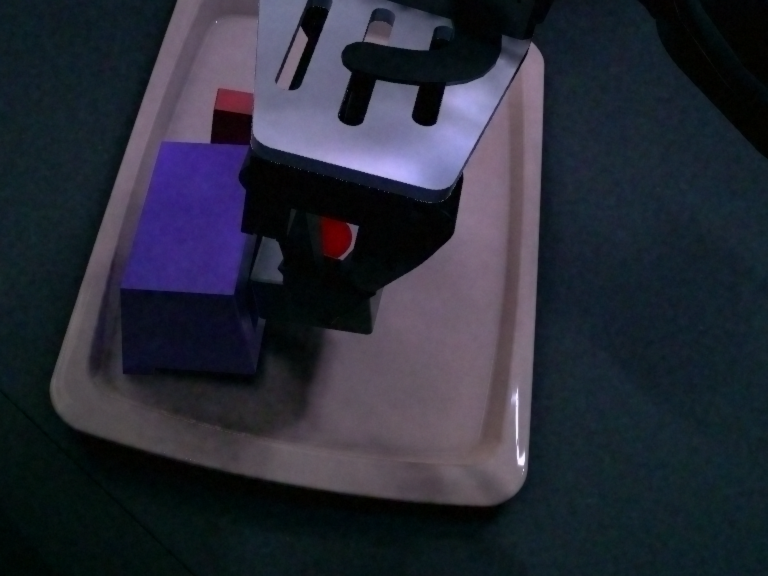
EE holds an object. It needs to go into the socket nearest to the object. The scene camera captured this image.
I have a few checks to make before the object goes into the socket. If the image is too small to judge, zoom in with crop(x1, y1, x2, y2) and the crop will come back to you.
crop(130, 120, 400, 390)
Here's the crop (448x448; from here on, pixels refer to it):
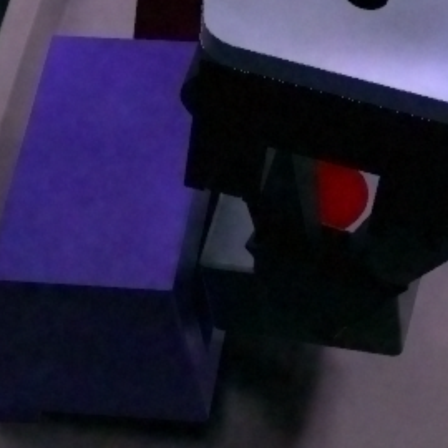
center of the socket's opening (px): (216,238)
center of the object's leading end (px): (227,219)
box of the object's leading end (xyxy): [196, 109, 256, 330]
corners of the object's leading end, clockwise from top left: (244,109), (256,178), (211,330), (196,264)
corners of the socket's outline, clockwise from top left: (225,121), (240,191), (207,357), (190,291)
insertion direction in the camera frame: [-0.99, -0.06, 0.10]
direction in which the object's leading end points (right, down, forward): [-0.98, -0.12, 0.14]
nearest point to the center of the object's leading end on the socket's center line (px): (223,239)
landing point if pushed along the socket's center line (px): (221,218)
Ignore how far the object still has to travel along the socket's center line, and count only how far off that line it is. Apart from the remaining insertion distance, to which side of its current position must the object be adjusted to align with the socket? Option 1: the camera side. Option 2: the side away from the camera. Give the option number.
1
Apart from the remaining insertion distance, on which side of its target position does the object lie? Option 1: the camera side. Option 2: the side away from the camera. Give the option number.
2
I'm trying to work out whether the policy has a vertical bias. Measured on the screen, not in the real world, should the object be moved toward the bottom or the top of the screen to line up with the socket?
Bottom
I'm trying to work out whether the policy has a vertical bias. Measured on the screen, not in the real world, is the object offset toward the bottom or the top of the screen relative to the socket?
Top
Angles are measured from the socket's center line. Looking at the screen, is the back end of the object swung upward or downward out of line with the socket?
downward
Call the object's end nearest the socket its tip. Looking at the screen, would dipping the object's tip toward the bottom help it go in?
Yes
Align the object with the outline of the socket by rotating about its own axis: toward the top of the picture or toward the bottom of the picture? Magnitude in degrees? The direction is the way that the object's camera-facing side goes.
down, 2°
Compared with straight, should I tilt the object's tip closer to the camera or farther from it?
Closer to the camera.
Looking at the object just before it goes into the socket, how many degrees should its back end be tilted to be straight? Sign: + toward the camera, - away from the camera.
-2°
